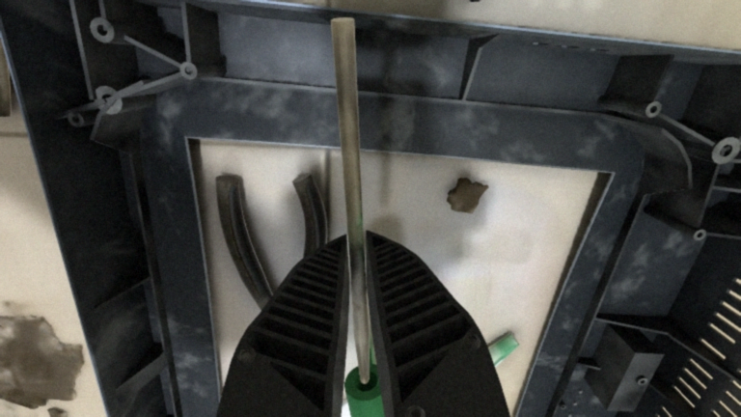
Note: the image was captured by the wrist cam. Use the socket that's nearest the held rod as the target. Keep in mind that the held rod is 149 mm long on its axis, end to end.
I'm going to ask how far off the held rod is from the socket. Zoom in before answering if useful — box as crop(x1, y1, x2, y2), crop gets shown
crop(310, 277, 450, 417)
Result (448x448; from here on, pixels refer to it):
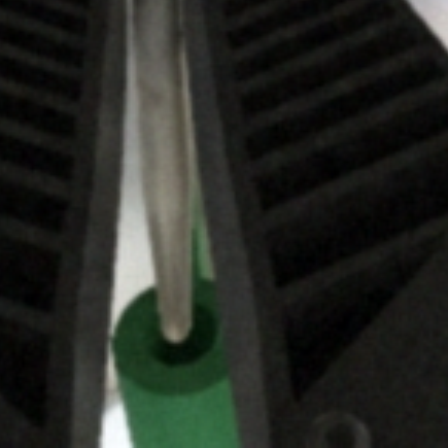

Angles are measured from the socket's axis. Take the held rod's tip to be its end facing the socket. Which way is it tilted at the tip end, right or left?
left

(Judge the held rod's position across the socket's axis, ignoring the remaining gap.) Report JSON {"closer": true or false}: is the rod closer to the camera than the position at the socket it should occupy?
{"closer": true}

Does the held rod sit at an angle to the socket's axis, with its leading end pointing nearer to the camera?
no

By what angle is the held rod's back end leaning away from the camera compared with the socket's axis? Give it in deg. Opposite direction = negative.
-15.1
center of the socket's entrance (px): (181, 333)
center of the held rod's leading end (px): (176, 327)
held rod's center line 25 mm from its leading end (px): (170, 232)
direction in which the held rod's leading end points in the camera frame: [0.02, 0.80, 0.60]
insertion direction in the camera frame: [0.12, 0.91, 0.39]
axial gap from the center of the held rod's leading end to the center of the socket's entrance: 9.2 mm
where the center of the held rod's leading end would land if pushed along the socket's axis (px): (184, 373)
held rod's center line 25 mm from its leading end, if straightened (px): (152, 194)
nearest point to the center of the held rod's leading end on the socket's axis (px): (173, 288)
